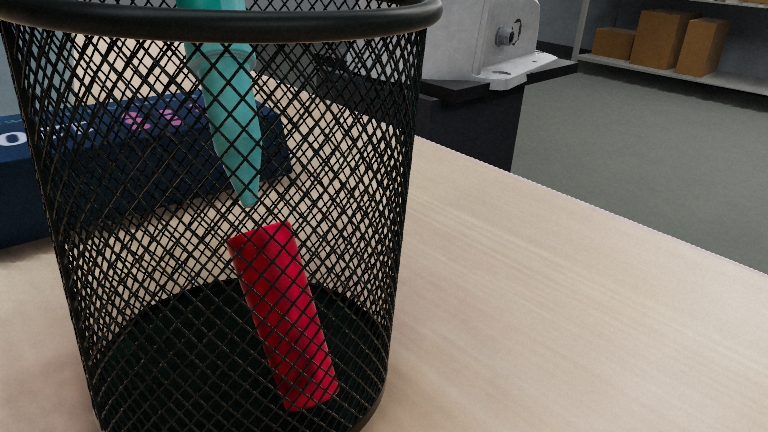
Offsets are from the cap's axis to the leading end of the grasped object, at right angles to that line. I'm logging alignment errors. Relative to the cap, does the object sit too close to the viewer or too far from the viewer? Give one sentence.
It sits too close to the viewer.
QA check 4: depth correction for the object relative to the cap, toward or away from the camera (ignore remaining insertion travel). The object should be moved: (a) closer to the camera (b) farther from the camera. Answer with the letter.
b
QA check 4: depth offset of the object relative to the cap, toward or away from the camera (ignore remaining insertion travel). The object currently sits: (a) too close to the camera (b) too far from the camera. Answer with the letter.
a
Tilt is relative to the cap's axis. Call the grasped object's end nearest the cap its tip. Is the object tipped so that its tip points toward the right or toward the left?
Its tip points toward the left.
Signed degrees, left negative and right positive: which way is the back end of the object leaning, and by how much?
+7°
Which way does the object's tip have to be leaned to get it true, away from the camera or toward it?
Away
